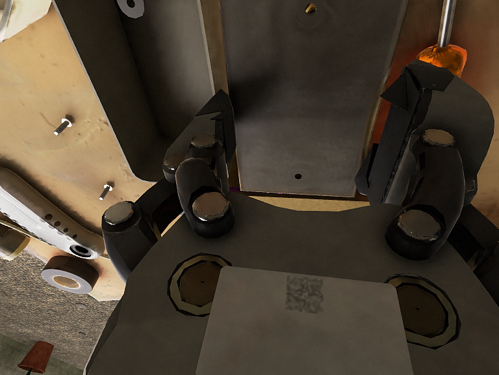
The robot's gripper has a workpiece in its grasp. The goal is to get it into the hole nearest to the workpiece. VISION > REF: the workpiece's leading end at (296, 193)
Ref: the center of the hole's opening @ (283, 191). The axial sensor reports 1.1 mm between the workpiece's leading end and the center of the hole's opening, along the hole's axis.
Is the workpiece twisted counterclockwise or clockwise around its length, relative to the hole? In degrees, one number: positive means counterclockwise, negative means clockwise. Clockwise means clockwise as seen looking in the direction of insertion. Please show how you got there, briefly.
Across its leading end, its midline runs from (240, 190) to (354, 196)
Matched to the hole, that would run from (240, 190) to (354, 196)
So it's rolled about 0°
Final answer: 0
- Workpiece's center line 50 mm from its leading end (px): (302, 119)
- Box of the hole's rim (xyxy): [227, 186, 342, 196]
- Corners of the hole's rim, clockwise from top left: (228, 186), (341, 191), (342, 196), (227, 191)
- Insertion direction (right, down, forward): [0.06, 0.71, 0.70]
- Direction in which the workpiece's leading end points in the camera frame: [0.05, 0.70, 0.71]
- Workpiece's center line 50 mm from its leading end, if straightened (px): (301, 118)
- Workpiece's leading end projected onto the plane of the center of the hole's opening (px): (296, 194)
